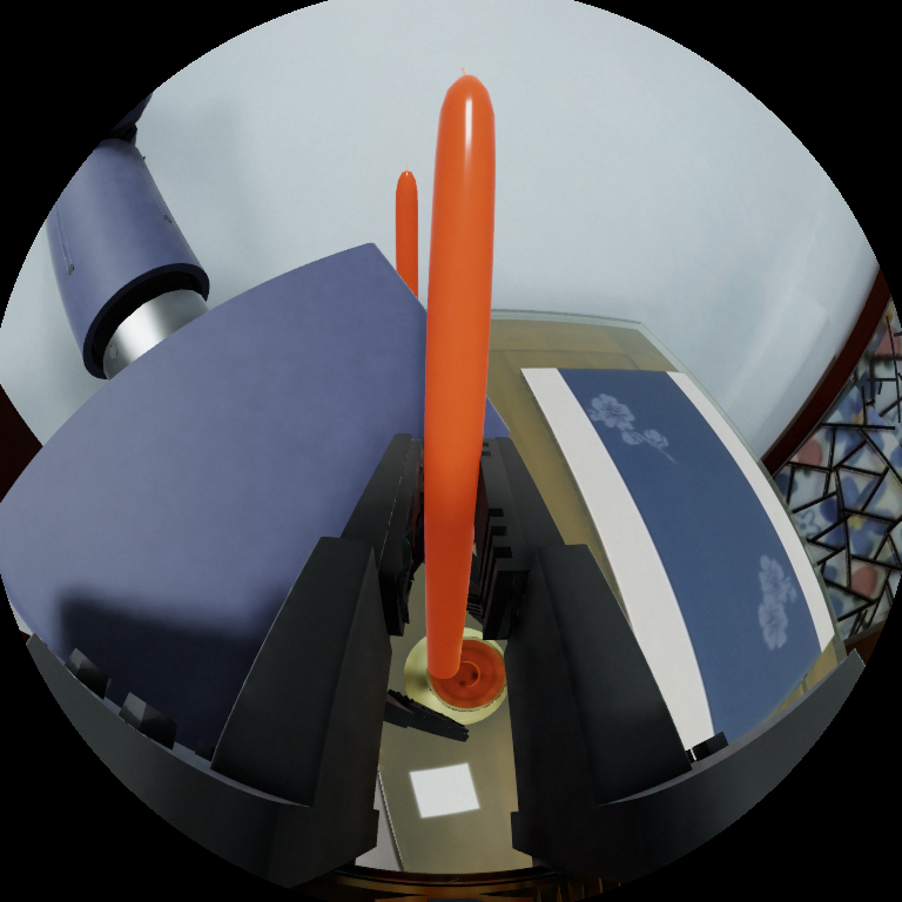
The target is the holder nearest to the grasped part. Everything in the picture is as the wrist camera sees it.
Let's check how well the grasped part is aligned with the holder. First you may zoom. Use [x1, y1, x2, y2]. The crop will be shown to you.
[330, 540, 570, 780]
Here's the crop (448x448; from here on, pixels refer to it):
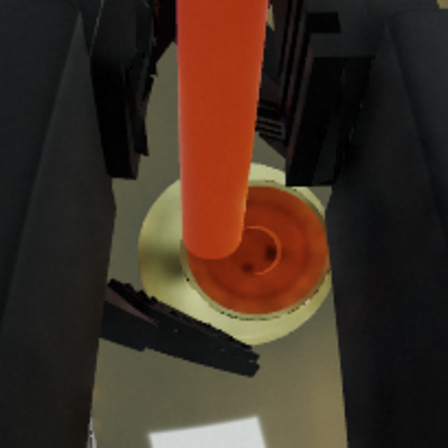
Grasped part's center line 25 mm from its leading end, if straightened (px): (215, 230)
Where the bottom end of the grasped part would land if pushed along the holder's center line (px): (209, 240)
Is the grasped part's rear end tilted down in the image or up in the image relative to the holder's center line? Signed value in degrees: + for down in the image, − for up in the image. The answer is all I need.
-24
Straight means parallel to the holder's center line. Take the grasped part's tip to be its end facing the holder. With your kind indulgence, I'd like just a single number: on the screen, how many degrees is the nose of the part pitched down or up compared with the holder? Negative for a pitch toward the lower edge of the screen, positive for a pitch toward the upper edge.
-24°
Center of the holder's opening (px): (257, 249)
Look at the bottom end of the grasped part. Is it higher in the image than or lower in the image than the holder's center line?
Higher
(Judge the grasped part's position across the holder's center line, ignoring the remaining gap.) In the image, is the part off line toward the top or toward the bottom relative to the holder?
Toward the top
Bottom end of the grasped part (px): (211, 236)
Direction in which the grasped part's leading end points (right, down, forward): [-0.04, 0.91, 0.42]
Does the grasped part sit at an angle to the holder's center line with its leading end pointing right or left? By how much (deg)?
0 degrees
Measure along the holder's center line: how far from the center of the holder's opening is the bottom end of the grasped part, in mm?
Unclear from nearly end-on: probably 9 to 25 mm. A look from the side would settle it.
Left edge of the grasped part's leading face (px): (182, 235)
